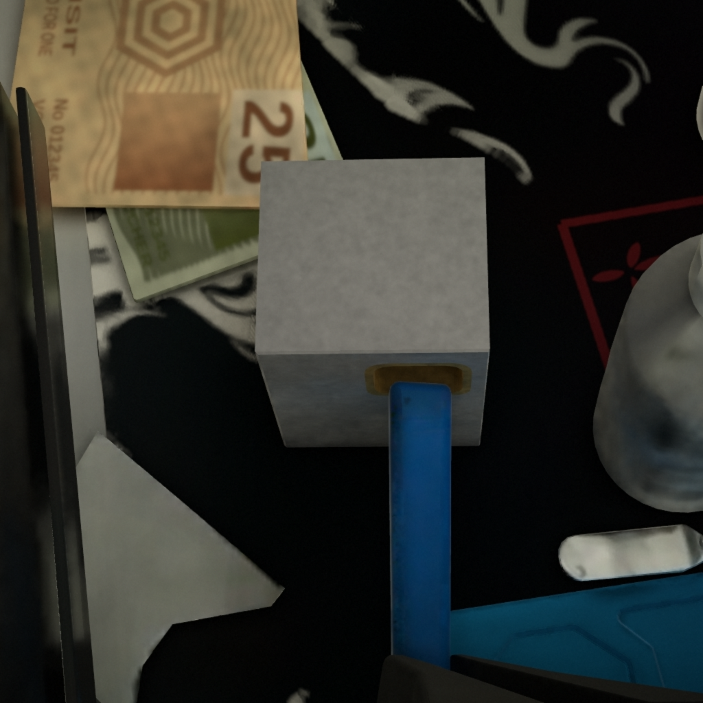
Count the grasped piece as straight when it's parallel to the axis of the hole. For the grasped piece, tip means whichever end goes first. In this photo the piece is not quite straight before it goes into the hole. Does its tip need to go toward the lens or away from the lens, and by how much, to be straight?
Away from the lens, 5.3°
